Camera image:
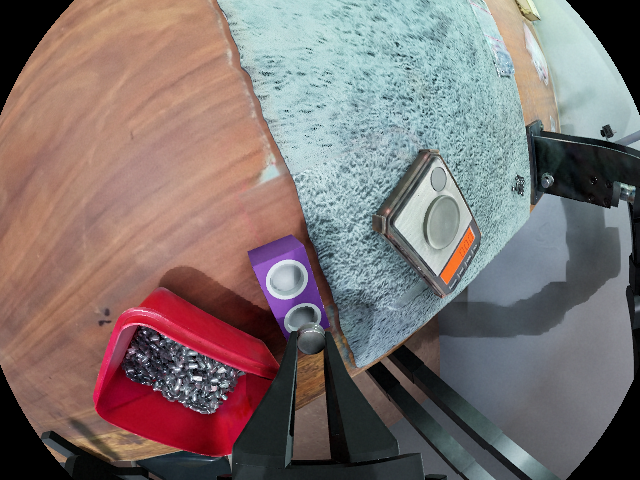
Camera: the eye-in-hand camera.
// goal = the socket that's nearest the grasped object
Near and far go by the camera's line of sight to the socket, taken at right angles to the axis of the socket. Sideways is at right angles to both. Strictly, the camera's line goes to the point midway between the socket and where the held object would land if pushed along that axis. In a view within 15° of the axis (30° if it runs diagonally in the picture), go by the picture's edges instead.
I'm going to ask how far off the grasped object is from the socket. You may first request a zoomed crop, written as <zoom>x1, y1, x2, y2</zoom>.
<zoom>250, 260, 350, 360</zoom>
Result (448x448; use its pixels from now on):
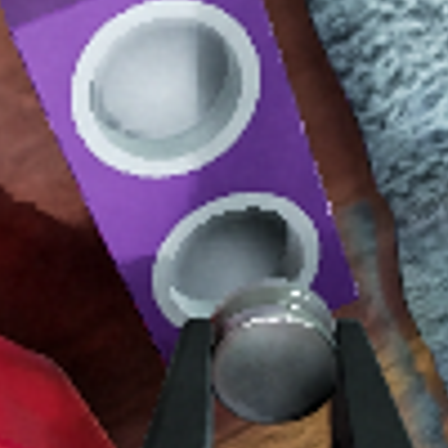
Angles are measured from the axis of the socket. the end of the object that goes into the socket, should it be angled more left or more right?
left
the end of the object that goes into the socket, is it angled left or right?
right
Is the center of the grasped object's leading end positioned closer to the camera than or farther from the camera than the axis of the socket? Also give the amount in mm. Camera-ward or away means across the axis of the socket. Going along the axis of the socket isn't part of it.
0.3 mm farther
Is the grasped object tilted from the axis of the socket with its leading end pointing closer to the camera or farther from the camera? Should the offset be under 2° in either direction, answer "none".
farther
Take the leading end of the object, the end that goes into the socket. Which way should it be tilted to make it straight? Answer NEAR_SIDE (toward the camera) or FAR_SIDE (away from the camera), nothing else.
NEAR_SIDE
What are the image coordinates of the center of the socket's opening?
(237, 268)
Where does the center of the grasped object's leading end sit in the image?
(271, 331)
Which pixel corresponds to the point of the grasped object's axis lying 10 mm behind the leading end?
(273, 369)
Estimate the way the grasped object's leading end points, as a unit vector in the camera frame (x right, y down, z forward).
[-0.06, -0.11, 0.99]
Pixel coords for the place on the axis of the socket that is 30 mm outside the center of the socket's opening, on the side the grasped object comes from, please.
(315, 395)
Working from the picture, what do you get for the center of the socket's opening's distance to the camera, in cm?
15.8 cm
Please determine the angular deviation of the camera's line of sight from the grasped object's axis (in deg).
29
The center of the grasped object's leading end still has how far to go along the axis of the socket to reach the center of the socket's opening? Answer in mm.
15.4 mm
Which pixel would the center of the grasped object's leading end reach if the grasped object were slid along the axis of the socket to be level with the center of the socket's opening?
(235, 271)
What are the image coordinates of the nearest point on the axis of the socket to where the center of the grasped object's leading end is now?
(274, 328)
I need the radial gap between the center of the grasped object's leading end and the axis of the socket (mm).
0.6
